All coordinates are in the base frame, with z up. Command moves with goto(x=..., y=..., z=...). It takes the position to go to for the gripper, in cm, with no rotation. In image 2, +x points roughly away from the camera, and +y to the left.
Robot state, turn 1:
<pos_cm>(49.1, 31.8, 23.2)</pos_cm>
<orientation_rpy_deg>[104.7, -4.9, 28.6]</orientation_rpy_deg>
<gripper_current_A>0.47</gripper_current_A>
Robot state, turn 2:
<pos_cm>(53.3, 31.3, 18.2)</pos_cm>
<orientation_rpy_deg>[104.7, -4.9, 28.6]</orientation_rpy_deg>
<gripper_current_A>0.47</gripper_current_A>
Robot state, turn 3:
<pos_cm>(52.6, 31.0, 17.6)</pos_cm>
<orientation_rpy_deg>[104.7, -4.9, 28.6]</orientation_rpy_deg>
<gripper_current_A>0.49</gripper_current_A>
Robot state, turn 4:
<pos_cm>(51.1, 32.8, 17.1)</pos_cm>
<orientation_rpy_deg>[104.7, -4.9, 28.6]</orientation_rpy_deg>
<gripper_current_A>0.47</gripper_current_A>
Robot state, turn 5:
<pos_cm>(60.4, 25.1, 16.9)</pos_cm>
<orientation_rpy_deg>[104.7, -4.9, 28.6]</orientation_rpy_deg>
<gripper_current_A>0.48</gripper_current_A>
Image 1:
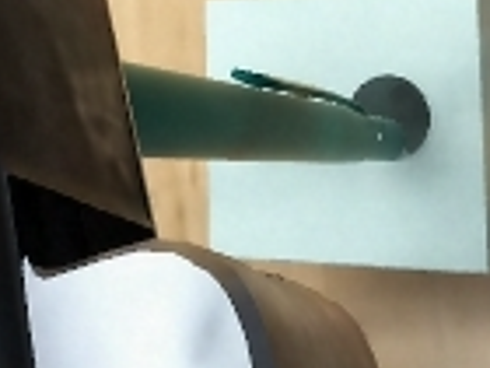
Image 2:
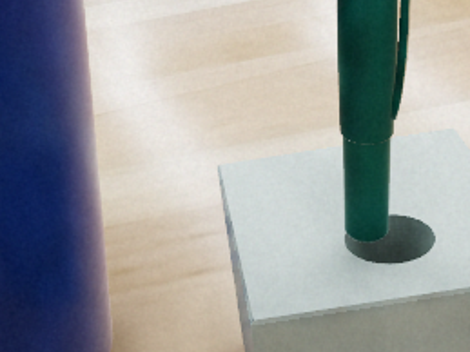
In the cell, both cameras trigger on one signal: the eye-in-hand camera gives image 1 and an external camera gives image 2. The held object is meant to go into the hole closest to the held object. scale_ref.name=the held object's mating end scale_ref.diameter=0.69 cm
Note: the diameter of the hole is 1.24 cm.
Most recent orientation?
[104.7, -4.9, 28.6]
